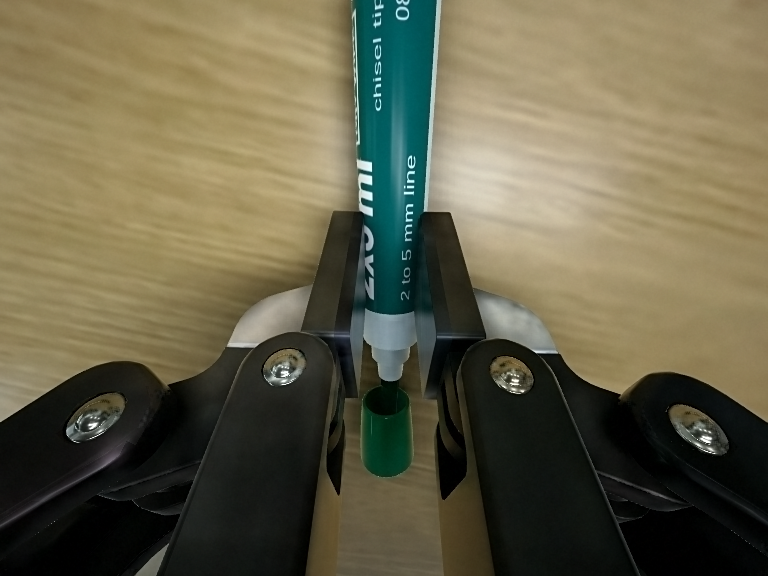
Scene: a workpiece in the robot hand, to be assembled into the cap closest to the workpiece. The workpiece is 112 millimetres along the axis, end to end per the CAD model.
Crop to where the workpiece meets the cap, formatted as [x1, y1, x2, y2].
[290, 310, 440, 460]
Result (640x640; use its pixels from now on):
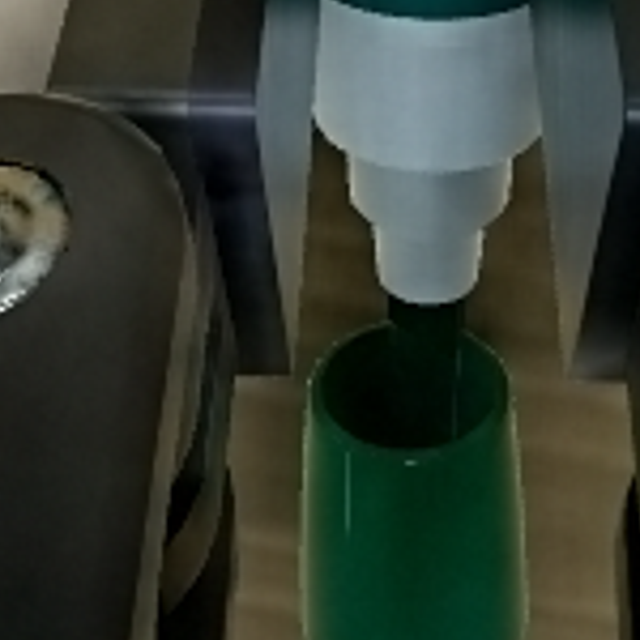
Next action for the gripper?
Move the workpiece 2.4 mm to the left. Then guide it straight in.
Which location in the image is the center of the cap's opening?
[409, 383]
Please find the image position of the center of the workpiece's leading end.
[440, 341]
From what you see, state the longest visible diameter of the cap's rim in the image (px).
176 px
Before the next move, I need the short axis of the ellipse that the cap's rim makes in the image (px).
123 px
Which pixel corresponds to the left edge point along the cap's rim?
[320, 384]
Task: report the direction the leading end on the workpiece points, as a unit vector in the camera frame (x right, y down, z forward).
[-0.01, 0.94, 0.35]
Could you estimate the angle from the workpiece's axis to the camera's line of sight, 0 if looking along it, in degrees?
50.2°
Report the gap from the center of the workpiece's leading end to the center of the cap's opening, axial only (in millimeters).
5.3 mm
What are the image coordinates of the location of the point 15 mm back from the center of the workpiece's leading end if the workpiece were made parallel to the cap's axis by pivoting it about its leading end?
[438, 164]
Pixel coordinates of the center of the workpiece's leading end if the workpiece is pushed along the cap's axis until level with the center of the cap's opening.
[440, 399]
